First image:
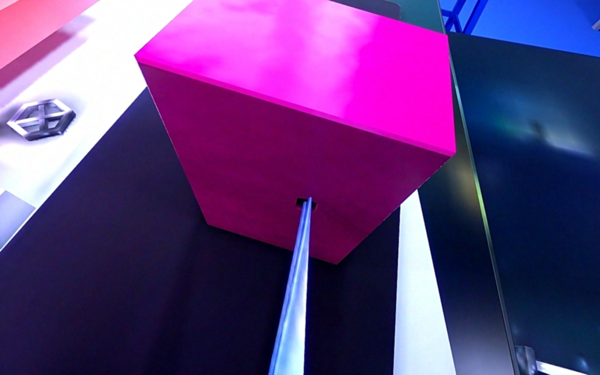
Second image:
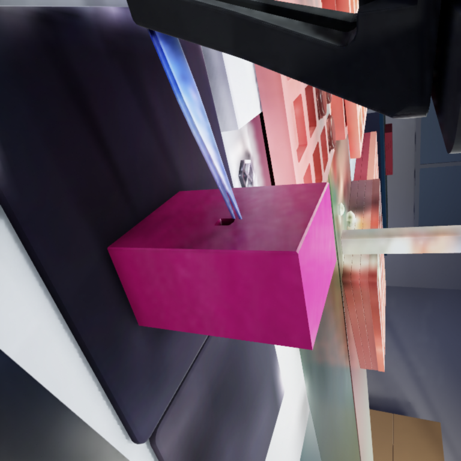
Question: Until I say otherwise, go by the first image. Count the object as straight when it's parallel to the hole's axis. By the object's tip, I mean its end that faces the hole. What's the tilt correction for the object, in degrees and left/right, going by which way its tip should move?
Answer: 8.4° right
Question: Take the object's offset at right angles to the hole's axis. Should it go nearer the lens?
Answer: No
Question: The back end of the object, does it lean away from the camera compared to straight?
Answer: Yes
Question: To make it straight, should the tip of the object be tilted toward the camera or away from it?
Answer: The tip should be tilted 4.9° away from the camera.
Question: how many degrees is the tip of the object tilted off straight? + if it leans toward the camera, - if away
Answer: +4.9°
